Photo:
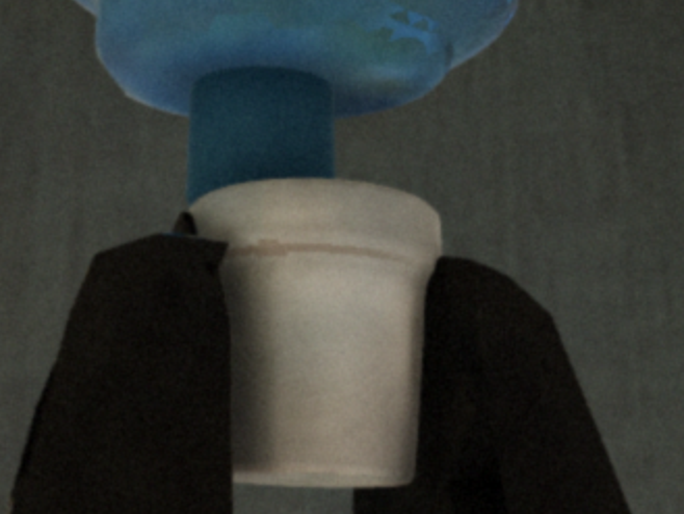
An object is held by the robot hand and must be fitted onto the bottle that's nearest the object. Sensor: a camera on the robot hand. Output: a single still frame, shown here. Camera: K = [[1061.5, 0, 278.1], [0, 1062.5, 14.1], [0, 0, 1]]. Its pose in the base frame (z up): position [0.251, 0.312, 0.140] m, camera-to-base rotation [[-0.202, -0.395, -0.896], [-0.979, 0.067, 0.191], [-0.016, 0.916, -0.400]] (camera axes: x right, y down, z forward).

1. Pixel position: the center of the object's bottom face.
[313, 216]
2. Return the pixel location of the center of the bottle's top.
[261, 205]
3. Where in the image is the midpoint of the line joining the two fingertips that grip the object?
[298, 275]
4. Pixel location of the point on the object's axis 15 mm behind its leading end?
[310, 374]
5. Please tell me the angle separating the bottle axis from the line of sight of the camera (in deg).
77
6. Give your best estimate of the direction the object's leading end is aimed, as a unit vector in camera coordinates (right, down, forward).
[0.03, -0.89, 0.46]
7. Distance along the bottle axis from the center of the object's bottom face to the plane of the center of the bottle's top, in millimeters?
1.7 mm
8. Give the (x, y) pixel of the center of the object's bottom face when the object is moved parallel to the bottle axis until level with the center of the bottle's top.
[313, 199]
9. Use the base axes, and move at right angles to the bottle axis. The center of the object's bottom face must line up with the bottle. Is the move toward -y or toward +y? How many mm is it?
5.7 mm +y
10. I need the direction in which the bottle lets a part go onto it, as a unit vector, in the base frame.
[0.00, 0.00, -1.00]
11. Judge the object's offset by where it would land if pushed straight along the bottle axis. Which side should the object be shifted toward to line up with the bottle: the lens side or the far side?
the far side
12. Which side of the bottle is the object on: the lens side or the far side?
the lens side
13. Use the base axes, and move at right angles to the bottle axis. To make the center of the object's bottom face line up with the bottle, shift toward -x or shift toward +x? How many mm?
1.7 mm -x
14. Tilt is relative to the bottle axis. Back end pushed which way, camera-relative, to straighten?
Away from the camera.
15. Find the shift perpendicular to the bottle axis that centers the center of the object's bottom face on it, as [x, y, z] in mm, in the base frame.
[-1.7, 5.7, 0.0]
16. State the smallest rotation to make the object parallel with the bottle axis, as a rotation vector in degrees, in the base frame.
[0, -4, 0]
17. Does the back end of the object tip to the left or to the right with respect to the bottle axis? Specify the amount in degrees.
1° left
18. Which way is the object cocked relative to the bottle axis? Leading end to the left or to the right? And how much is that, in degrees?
1° right
